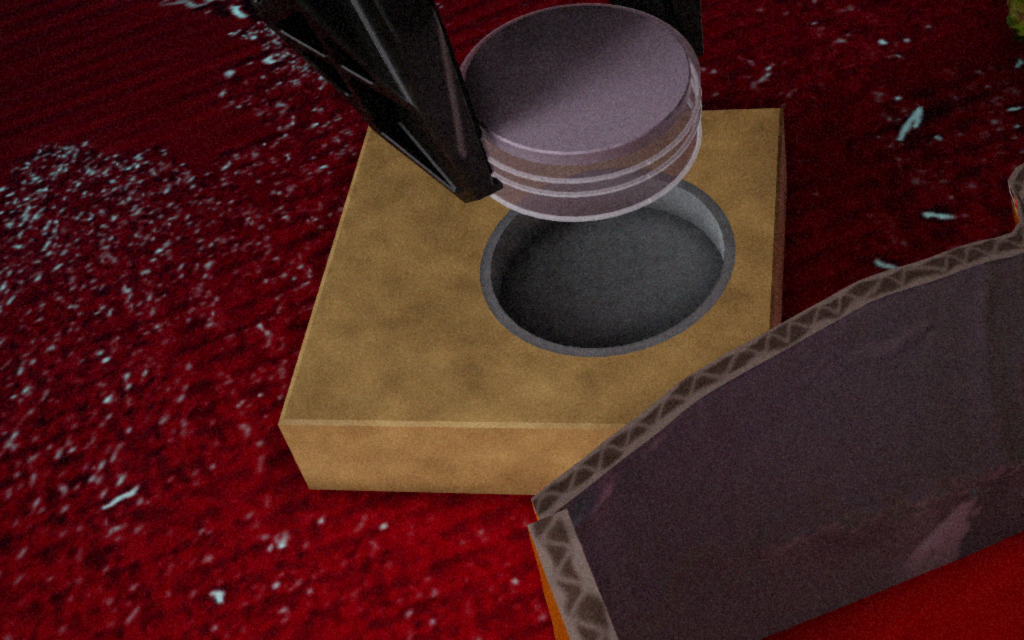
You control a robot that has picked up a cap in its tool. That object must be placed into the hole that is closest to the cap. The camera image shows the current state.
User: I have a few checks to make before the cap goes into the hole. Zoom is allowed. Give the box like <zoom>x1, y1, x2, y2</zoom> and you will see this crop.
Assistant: <zoom>330, 0, 870, 540</zoom>
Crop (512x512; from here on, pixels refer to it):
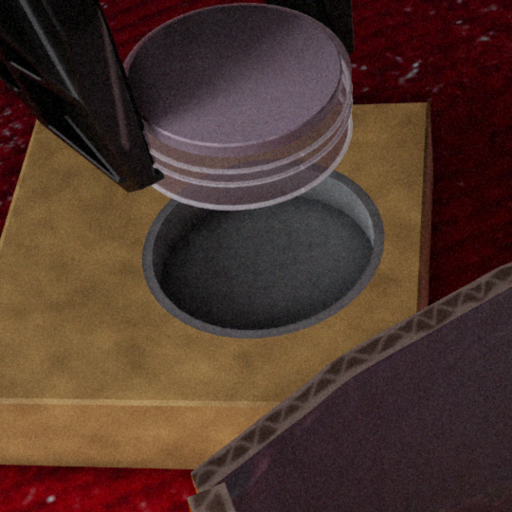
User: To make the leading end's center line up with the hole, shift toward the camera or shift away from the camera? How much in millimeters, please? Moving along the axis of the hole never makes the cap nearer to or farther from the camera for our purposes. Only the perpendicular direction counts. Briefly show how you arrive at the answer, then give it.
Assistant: Leading end at [239, 133], hole at [261, 243]
Gap along the axis ≈ 28.4 mm
Pushed straight in, it lands at [260, 246]
Its miss has a component of 2.6 px toward the camera
Scale that way ≈ 3.93 px/mm
Offset = 2.6 / 3.93 = 0.7 mm
So: away, 0.7 mm
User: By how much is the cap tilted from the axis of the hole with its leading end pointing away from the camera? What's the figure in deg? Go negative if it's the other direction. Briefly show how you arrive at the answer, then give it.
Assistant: Leading end at [239, 133]
10 mm back along its center line: [234, 87]
If it were straight, that would be at [230, 88]
The difference has a component of 0.4 px toward the camera
At about 3.95 px/mm, that's 0.4 / 3.95 = 0.1 mm
Its upper end leans asin(0.1 / 10) = 1° that way, so its leading end points away from the camera
So: 1
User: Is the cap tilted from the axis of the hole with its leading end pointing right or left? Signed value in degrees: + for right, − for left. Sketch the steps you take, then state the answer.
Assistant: Leading end at [239, 133]
10 mm back along its center line: [234, 87]
If it were straight, that would be at [230, 88]
The difference has a component of 4.4 px right
At about 6.11 px/mm, that's 4.4 / 6.11 = 0.7 mm
Its upper end leans asin(0.7 / 10) = 4° that way, so its leading end points left
So: -4
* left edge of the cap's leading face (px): [127, 148]
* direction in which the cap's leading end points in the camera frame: [0.10, 0.65, 0.75]
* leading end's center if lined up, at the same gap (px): [240, 130]
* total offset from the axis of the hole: 0.7 mm
